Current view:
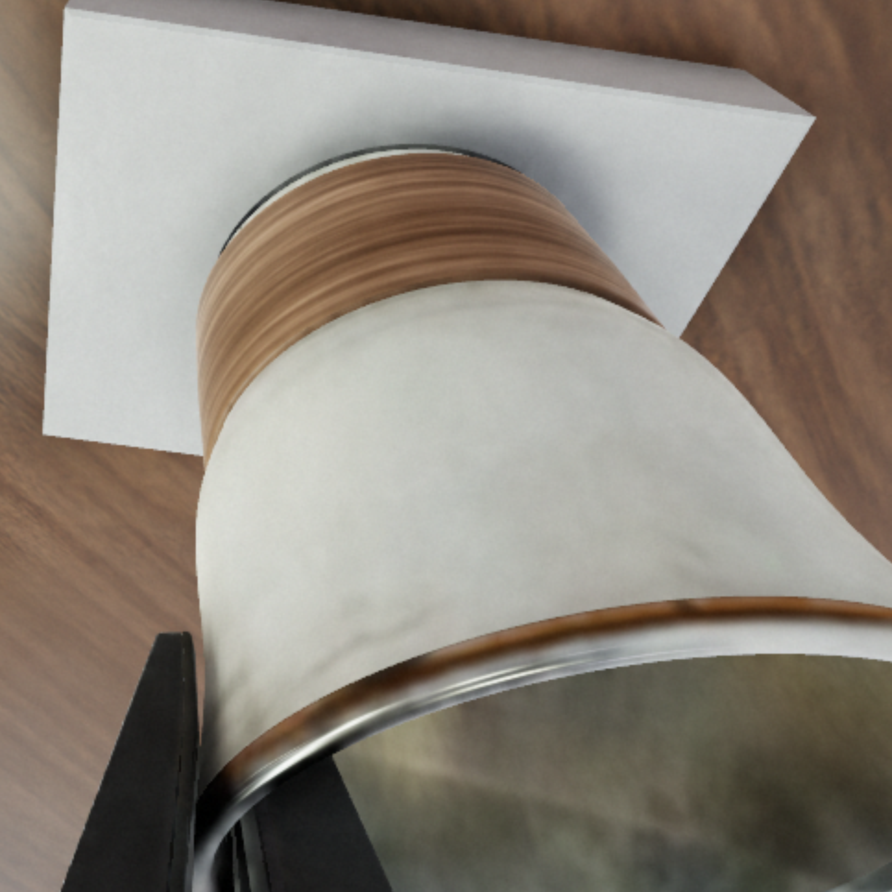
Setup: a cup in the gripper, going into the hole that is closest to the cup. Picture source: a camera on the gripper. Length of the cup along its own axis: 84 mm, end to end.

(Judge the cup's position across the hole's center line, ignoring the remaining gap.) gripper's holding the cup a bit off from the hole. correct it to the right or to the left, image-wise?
to the right
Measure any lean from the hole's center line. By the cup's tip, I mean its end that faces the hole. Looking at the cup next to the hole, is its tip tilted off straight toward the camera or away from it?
Its tip is tilted off toward the camera.
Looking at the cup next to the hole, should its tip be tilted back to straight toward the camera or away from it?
Its tip should be tilted back away from the camera.
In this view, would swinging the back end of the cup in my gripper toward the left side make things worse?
No
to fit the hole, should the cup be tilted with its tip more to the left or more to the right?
right
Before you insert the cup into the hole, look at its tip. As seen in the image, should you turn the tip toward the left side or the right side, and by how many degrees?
The right side, 4 degrees
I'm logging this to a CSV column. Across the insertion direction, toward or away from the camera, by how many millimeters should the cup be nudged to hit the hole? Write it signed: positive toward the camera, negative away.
-8.9
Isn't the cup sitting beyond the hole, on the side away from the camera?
No
